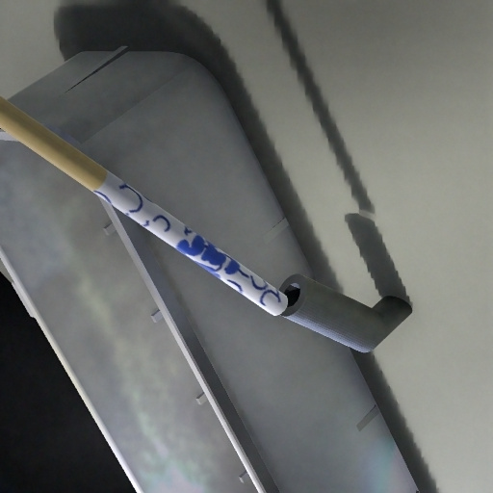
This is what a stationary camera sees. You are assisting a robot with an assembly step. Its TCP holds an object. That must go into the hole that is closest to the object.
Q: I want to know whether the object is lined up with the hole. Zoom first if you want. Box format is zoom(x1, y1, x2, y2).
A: zoom(200, 230, 350, 380)
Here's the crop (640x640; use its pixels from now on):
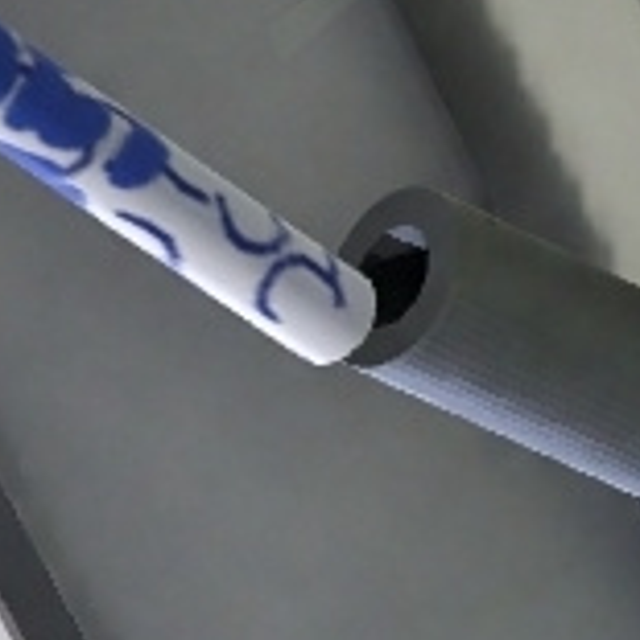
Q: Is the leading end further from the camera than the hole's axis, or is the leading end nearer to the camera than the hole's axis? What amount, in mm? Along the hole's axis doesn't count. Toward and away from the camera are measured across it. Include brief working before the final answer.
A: Leading end at (345,325), hole at (391,276)
Gap along the axis ≈ 6.8 mm
Pushed straight in, it lands at (415,357)
Its miss has a component of 56.0 px nearer to the camera
Scale that way ≈ 8.59 px/mm
Offset = 56.0 / 8.59 = 6.5 mm
Answer: nearer, 6.5 mm
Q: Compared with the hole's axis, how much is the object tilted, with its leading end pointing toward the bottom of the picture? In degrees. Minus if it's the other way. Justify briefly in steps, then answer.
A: Leading end at (345,325)
30 mm back along its center line: (48,120)
If it were straight, that would be at (23,178)
The difference has a component of 63.1 px toward the top of the picture
At about 14.72 px/mm, that's 63.1 / 14.72 = 4.3 mm
Its back end leans asin(4.3 / 30) = 8° that way, so its leading end points toward the bottom of the picture
Answer: +8
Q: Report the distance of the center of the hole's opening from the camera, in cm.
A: 50.0 cm
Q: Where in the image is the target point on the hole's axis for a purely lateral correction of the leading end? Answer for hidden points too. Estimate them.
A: (321,244)
